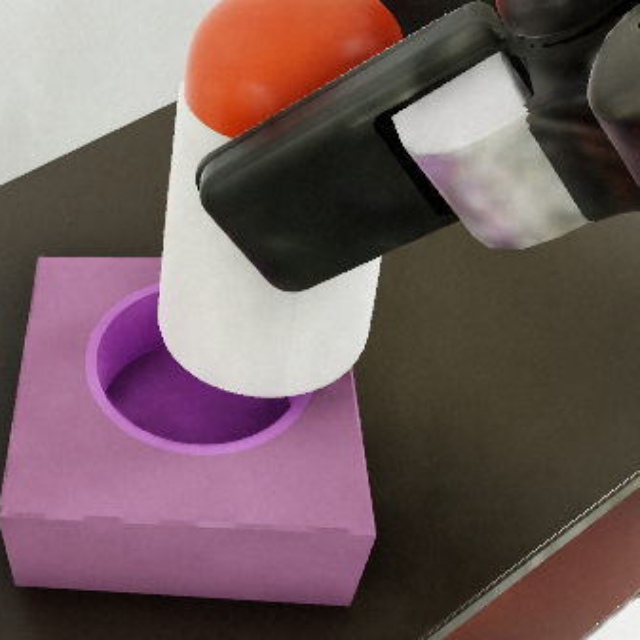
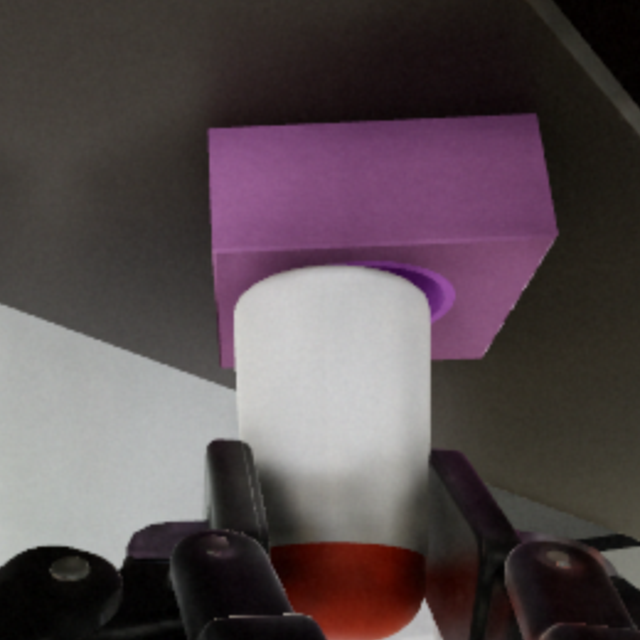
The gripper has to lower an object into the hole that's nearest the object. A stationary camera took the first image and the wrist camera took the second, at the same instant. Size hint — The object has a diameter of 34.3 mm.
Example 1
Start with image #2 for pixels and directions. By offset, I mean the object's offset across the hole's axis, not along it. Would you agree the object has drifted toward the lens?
Yes
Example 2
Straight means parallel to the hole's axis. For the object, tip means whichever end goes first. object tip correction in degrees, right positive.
-3.0
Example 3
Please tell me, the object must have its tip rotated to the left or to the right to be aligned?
To the left.
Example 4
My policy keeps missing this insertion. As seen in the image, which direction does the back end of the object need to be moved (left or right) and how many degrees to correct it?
Right, 3.0 degrees
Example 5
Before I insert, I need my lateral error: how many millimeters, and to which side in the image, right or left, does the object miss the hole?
3.5 mm, left
